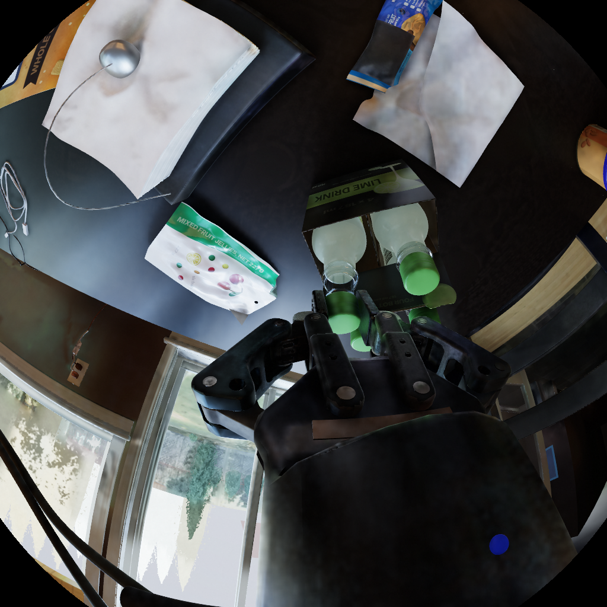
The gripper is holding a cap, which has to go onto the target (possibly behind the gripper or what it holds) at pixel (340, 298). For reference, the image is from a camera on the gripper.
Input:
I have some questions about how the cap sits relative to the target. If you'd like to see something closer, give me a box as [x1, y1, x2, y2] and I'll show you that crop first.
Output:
[290, 270, 390, 370]
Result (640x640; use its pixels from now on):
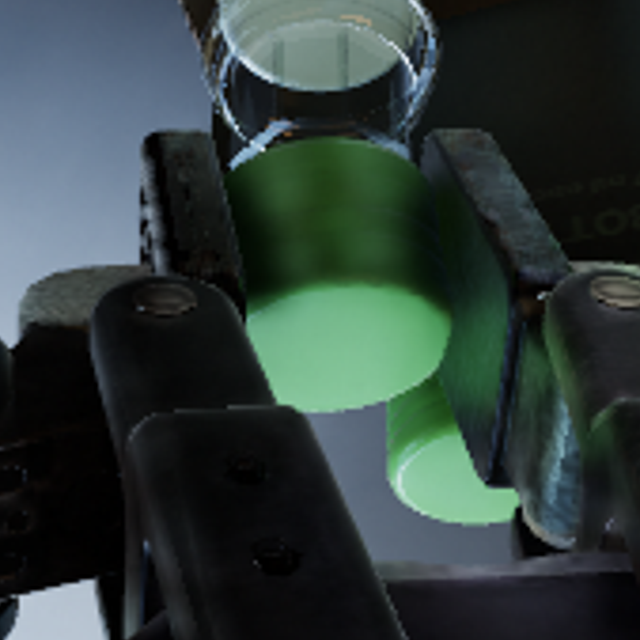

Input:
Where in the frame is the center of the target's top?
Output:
(322, 181)

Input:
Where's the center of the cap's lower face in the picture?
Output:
(317, 212)

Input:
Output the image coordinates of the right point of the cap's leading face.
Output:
(436, 202)

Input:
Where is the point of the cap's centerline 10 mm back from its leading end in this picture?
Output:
(327, 289)

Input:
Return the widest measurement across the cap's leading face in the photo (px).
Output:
240

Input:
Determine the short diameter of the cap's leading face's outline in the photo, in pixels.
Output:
147

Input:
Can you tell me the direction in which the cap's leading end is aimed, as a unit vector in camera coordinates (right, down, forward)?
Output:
[-0.01, -0.79, 0.62]

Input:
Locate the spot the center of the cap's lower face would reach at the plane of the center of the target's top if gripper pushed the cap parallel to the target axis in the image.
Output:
(317, 181)

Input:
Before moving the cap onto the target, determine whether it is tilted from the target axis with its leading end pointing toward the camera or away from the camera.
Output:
toward

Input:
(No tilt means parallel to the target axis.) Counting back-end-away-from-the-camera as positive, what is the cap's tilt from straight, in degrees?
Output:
5 degrees

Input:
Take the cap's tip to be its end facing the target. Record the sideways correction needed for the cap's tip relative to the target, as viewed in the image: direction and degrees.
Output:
Right, 5°

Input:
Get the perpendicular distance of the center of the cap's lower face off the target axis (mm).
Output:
1
